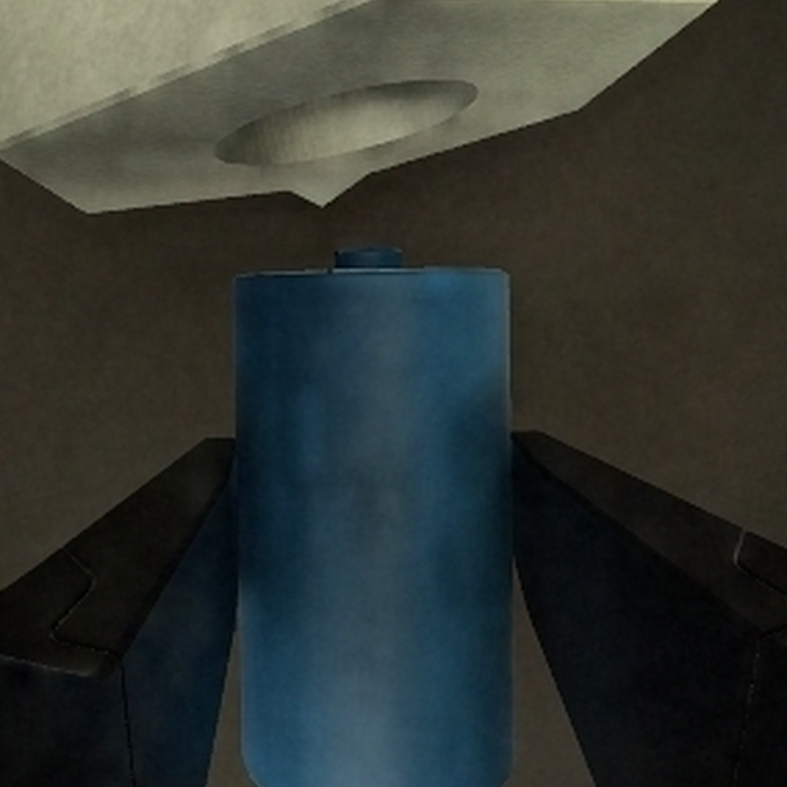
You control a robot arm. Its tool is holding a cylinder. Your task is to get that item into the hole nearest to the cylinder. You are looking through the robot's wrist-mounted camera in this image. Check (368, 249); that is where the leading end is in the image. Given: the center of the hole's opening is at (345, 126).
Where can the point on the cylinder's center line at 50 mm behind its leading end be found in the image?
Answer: (376, 660)
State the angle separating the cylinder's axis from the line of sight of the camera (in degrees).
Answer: 87 deg
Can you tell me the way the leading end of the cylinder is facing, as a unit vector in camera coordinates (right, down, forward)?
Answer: [-0.02, -1.00, -0.02]
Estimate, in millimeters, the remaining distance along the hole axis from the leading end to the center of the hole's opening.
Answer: 16.3 mm
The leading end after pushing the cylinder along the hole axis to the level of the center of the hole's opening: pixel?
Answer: (339, 117)
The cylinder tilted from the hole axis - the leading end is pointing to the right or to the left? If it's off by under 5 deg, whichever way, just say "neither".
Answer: right
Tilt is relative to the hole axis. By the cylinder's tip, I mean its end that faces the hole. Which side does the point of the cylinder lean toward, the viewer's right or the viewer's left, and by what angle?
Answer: The viewer's right, 11°
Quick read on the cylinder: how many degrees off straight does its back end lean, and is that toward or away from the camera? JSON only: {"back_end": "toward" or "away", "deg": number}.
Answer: {"back_end": "away", "deg": 2}
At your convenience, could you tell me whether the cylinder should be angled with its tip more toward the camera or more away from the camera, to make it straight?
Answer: Away
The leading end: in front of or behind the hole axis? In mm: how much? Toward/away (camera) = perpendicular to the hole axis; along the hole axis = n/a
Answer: in front, 5.9 mm
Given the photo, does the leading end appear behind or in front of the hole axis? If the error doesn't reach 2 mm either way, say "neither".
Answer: in front
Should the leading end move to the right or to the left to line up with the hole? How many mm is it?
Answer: right, 0.5 mm
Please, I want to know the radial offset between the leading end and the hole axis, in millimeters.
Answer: 5.9 mm
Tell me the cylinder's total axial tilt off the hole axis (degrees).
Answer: 11 deg
